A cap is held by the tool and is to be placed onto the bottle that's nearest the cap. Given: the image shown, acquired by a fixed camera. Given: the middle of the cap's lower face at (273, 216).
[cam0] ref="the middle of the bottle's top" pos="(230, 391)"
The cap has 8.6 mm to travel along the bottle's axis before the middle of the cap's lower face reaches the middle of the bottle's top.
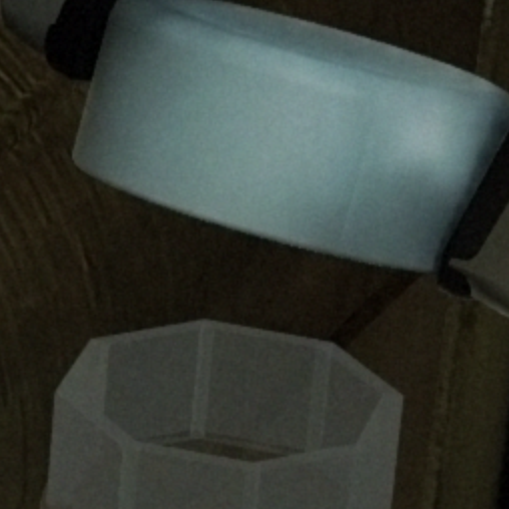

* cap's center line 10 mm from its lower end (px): (309, 81)
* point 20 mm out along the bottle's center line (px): (259, 129)
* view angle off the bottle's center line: 65°
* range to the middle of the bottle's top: 39.2 cm
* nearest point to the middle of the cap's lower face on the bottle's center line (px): (242, 280)
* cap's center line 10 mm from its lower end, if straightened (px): (287, 87)
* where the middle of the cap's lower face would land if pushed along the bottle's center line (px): (261, 325)
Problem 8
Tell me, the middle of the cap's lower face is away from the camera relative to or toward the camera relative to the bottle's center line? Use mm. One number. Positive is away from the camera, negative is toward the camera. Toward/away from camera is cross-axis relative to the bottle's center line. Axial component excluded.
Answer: 12
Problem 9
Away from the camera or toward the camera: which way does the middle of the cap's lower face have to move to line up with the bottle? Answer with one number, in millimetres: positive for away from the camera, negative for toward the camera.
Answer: -12
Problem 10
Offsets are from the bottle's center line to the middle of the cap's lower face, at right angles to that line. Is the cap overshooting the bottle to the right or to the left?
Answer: right
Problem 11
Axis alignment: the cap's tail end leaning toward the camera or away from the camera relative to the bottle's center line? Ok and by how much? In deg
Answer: away, 17°
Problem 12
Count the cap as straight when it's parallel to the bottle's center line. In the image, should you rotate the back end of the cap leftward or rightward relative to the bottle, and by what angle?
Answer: Leftward, 9°
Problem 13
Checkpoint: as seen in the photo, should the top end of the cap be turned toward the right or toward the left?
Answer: left
